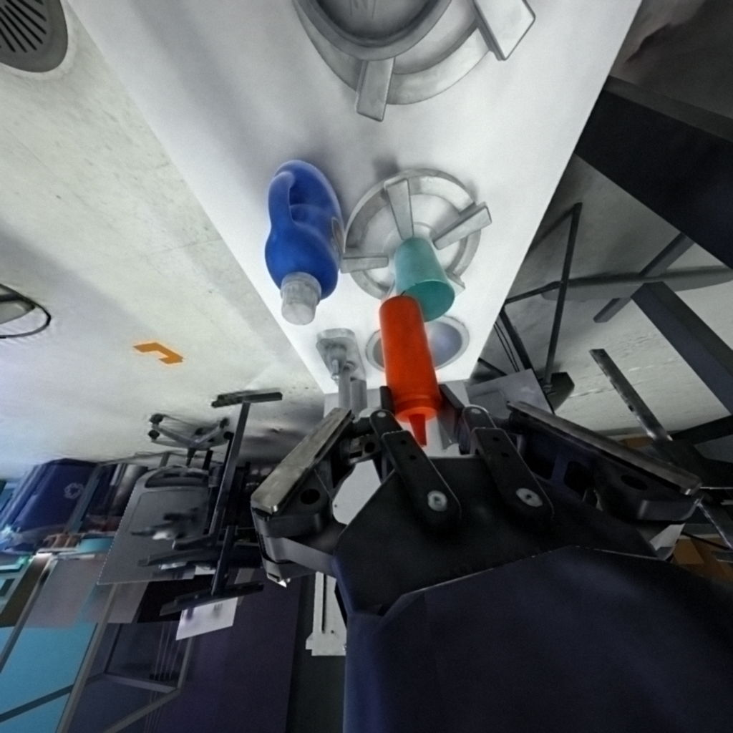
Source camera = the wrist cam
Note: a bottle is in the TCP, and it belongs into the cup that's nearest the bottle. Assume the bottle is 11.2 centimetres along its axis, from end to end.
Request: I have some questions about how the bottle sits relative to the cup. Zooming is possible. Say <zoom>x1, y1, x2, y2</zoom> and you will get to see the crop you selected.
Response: <zoom>250, 220, 500, 470</zoom>
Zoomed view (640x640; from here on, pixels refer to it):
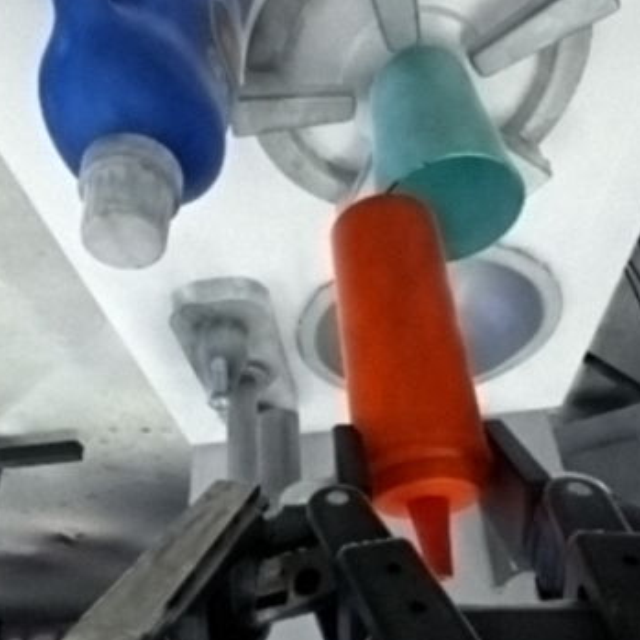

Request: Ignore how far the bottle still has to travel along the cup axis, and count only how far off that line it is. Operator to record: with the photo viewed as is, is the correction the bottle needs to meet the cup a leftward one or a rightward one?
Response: Rightward

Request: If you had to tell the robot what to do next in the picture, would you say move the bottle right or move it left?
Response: I'd say move it right.

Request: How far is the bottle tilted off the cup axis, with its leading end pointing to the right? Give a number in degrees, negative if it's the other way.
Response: -0.3

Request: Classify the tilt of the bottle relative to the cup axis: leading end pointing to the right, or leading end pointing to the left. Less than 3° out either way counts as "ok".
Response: ok

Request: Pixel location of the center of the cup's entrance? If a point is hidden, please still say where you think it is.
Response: (449, 213)

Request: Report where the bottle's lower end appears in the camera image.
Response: (382, 232)

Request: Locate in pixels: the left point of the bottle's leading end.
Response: (331, 245)

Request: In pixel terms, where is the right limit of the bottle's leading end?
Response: (436, 219)

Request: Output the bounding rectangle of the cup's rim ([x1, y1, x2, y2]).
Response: [377, 155, 521, 261]

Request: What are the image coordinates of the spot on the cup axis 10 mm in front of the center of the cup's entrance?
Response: (454, 236)

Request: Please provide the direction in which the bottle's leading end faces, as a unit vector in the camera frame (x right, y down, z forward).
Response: [-0.05, -0.84, 0.54]

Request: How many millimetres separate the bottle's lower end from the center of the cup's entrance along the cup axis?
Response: 4.7 mm

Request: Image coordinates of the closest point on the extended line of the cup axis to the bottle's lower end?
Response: (451, 224)

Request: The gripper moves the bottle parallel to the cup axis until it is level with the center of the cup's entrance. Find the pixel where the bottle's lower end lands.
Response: (381, 222)
